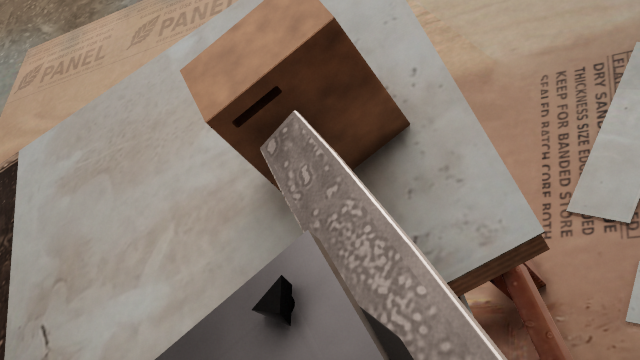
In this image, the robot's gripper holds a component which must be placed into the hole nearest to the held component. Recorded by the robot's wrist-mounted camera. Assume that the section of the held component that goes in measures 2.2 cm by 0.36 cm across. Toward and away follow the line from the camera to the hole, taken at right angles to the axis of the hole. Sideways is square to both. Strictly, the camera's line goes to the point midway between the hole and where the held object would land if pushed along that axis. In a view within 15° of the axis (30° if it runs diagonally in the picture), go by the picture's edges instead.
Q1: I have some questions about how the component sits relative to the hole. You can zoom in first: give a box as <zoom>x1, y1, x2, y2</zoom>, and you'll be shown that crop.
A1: <zoom>160, 10, 440, 290</zoom>
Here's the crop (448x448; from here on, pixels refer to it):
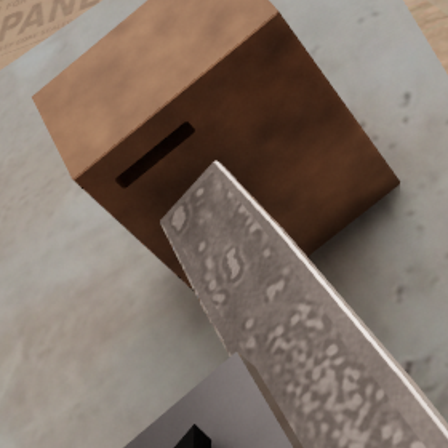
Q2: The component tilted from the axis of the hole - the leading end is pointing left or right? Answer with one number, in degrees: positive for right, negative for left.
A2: -2
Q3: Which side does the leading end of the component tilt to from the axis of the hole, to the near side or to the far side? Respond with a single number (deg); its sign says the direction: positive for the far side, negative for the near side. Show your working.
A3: If it were straight, the component would be seen about 41° from end-on
It's seen about 40° from end-on
Its rear end leans 41 - 40 = 1° to the near side, so its leading end points to the far side
So: 1
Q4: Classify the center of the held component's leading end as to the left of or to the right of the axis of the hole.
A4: Right
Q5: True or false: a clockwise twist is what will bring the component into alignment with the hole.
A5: True
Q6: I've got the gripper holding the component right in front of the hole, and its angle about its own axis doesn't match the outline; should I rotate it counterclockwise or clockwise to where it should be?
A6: Rotate it 10° clockwise.
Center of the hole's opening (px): (155, 155)
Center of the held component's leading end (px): (190, 194)
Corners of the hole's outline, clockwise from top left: (113, 179), (186, 120), (196, 130), (123, 189)
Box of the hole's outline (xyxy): [113, 120, 196, 189]
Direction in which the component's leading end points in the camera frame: [-0.41, -0.57, 0.71]
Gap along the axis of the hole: 19.1 mm
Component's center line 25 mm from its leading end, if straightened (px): (231, 259)
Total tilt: 2°
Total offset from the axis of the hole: 2.4 mm
